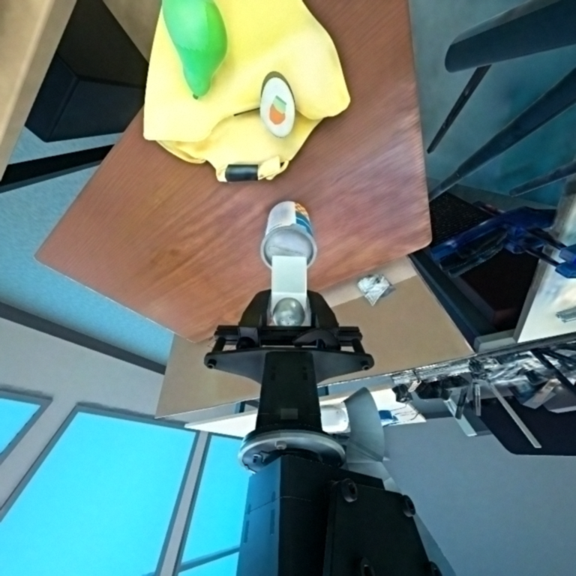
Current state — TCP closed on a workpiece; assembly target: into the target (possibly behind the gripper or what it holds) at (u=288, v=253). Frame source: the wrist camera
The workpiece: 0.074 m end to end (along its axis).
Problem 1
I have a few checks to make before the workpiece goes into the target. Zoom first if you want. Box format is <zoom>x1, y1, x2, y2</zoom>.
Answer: <zoom>210, 200, 400, 390</zoom>
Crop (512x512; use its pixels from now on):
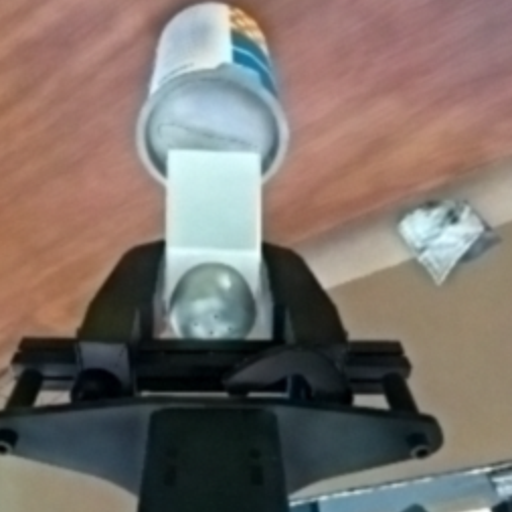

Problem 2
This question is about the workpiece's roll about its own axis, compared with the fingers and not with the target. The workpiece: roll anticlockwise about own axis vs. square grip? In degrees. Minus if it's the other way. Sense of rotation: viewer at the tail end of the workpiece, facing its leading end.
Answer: -2

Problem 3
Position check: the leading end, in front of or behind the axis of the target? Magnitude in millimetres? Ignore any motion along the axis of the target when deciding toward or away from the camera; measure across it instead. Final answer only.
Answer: behind, 3.0 mm

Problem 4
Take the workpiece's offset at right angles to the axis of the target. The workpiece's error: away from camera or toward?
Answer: Away from the camera.

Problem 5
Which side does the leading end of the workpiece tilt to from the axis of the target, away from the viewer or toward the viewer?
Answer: away

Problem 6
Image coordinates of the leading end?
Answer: (212, 190)

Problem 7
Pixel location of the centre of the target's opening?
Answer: (211, 143)

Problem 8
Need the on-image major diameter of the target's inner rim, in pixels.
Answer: 134 px

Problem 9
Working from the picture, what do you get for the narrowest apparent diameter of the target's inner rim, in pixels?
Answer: 114 px

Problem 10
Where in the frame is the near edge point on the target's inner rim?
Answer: (212, 80)

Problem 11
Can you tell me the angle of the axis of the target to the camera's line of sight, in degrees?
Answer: 34°

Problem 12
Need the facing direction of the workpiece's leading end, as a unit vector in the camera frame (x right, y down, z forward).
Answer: [0.00, -0.61, 0.79]

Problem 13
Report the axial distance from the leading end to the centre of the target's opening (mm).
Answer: 29.3 mm

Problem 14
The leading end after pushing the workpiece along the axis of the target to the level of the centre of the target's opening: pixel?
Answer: (212, 148)

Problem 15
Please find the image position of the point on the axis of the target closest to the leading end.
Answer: (211, 184)

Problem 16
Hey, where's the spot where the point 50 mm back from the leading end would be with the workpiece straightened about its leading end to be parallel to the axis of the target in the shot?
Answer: (211, 288)
